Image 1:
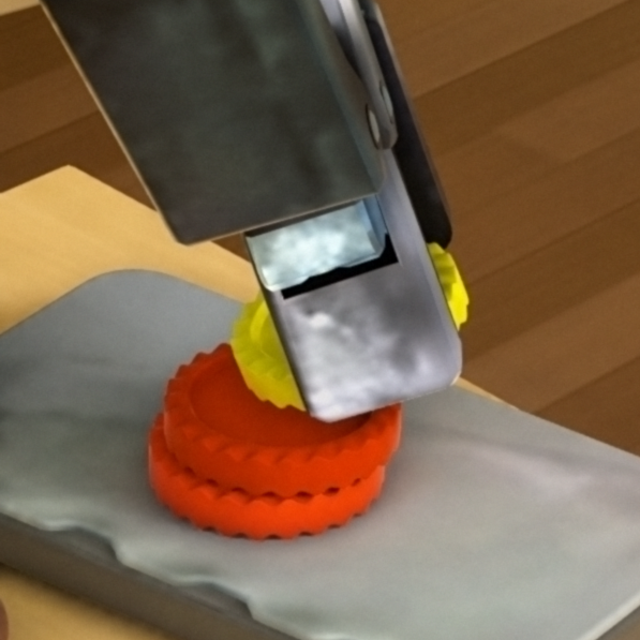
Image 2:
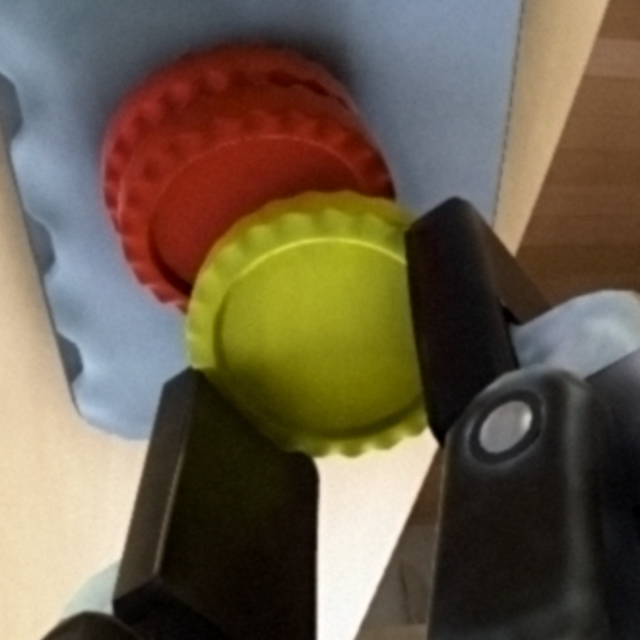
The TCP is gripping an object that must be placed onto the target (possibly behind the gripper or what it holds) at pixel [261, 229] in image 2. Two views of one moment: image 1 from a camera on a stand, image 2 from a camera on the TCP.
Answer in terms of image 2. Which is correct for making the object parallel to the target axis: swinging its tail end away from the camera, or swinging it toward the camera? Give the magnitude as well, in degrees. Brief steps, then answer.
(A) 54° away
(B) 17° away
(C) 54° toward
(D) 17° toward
If it were straight, the object would be seen about 48° from end-on
It's seen about 31° from end-on
Its tail end leans 48 - 31 = 17° toward the camera, so its leading end points away from the camera
Answer: B

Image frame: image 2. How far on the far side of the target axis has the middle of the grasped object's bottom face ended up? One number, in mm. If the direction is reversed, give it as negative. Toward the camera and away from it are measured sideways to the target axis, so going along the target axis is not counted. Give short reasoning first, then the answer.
Image 2: leading end at (332, 317), target at (261, 229)
Image 1: leading end at (356, 339), target at (282, 394)
Let g be the gap along the axis, d the offset away from image 2's camera, and s the offset to the right in image 2
s ≈ 5.5 mm
In image 2 it looks 11.5 mm out along the axis: 0.67 g + 0.74 d - 0.03 s = 11.5
In image 1 it looks 7.6 mm out along the axis: 0.85 g - 0.24 d + 0.47 s = 7.6
Solving: g = 8.2 mm, d = 8.3 mm
Answer: 8.3

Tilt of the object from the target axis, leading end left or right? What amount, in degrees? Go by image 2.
right, 10°
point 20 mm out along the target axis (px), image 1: (284, 266)
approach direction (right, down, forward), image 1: [-0.04, 0.85, 0.52]
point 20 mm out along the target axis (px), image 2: (290, 361)
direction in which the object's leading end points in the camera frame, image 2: [0.04, -0.42, 0.90]
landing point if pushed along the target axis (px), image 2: (319, 268)
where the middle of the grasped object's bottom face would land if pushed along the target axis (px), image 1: (355, 391)
